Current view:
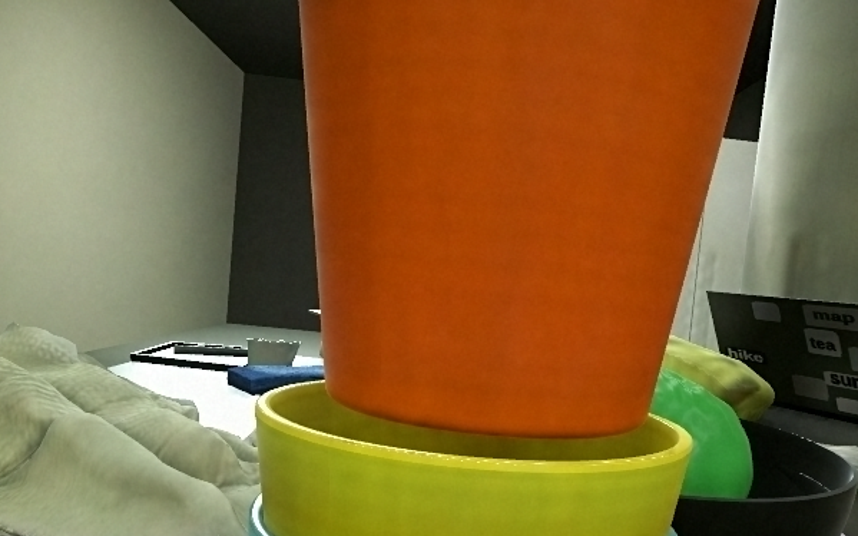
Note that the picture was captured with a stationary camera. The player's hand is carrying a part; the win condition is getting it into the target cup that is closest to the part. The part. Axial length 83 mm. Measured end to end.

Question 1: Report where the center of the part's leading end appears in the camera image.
[486, 407]

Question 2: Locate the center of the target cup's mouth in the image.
[477, 411]

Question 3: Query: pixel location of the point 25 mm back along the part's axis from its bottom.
[501, 264]

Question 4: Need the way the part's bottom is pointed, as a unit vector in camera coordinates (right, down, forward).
[-0.10, 0.99, 0.07]

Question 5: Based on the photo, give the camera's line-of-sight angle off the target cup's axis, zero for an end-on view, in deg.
80

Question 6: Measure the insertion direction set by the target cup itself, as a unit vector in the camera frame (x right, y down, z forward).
[-0.10, 0.99, 0.08]

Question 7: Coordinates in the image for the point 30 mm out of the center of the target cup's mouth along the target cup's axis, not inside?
[493, 249]

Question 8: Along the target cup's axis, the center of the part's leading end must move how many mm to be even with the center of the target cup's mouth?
2 mm

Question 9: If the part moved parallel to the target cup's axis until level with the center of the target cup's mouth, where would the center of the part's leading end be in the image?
[485, 420]

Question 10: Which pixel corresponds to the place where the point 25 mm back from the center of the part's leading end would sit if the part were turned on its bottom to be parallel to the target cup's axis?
[501, 264]

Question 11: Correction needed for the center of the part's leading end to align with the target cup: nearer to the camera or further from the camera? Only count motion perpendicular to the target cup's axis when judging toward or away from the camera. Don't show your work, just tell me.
further
